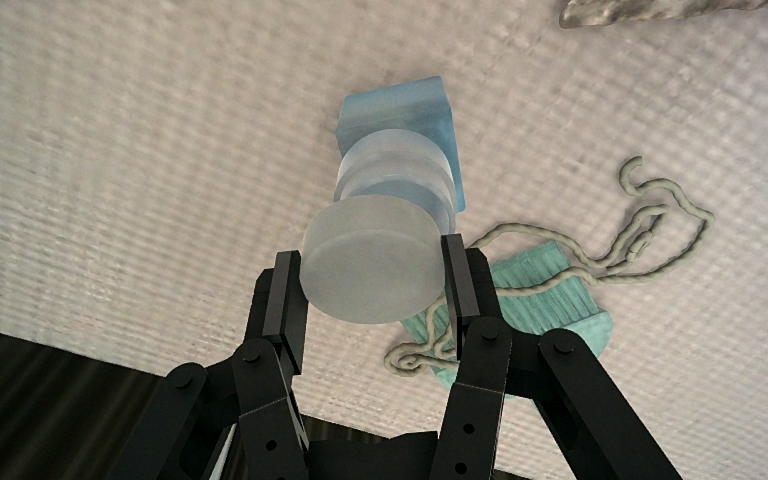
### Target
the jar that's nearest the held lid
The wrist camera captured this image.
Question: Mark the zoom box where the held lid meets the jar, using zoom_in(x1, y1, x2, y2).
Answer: zoom_in(230, 70, 560, 400)
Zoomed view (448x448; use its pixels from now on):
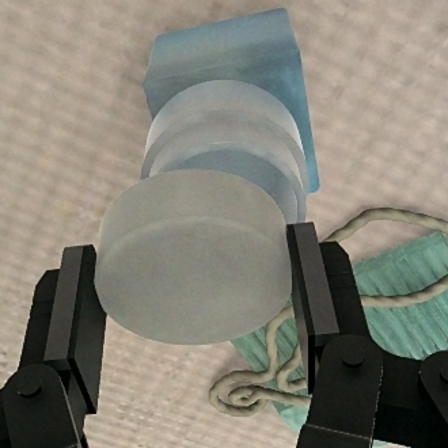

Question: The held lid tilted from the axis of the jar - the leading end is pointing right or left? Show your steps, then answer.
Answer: Leading end at (193,237)
10 mm back along its center line: (193,265)
If it were straight, that would be at (192,259)
The difference has a component of 1.6 px right
At about 3.84 px/mm, that's 1.6 / 3.84 = 0.4 mm
Its back end leans asin(0.4 / 10) = 2° that way, so its leading end points left
=> Left

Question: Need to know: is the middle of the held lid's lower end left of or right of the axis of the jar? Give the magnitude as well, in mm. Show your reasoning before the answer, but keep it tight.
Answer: Leading end at (193,237), jar at (225,216)
Gap along the axis ≈ 6.9 mm
Pushed straight on, it lands at (193,224)
Its miss has a component of 31.2 px left
Scale that way ≈ 3.58 px/mm
Offset = 31.2 / 3.58 = 8.7 mm
=> Left, 8.7 mm

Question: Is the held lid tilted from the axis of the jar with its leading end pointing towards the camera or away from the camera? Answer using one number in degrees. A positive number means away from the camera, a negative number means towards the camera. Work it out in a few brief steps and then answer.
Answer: Leading end at (193,237)
10 mm back along its center line: (193,265)
If it were straight, that would be at (192,259)
The difference has a component of 7.1 px away from the camera
At about 3.13 px/mm, that's 7.1 / 3.13 = 2.3 mm
Its back end leans asin(2.3 / 10) = 13° that way, so its leading end points towards the camera
=> -13

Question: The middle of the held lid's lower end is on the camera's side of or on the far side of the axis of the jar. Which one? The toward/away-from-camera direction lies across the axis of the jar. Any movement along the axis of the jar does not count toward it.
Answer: Far side

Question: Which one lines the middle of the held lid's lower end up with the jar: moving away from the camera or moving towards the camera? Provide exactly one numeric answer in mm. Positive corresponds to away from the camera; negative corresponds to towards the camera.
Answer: -2.7
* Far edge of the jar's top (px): (223,282)
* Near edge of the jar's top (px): (227,141)
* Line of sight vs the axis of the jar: 32°
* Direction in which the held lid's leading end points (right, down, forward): [-0.03, -0.72, 0.70]
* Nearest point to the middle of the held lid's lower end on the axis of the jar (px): (225,229)
